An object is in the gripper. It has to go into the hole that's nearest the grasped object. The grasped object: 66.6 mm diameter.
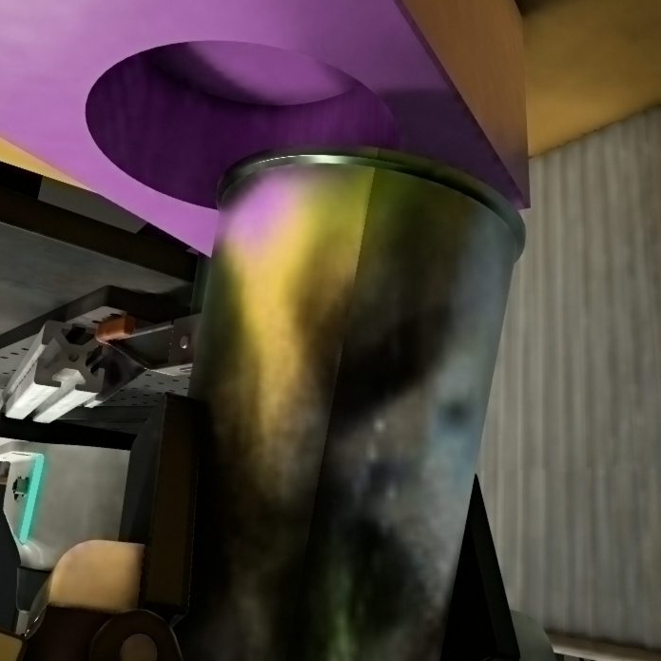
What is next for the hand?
Tilt the object's back end 7° right and 2° towards the camera, pivoting on its leading end. Shift the object 27.7 mm left and 5.6 mm towards the camera. Then guide it straight in.
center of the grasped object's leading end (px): x=366, y=225
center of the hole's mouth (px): x=244, y=146
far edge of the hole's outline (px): x=251, y=214
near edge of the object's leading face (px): x=388, y=149
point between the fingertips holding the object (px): x=307, y=440
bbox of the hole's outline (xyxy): [86, 40, 401, 215]
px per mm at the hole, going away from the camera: 2.5
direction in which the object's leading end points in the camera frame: [0.19, -0.94, 0.29]
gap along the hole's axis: 14.0 mm
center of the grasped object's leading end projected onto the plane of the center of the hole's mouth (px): x=368, y=168
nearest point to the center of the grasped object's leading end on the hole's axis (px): x=238, y=204
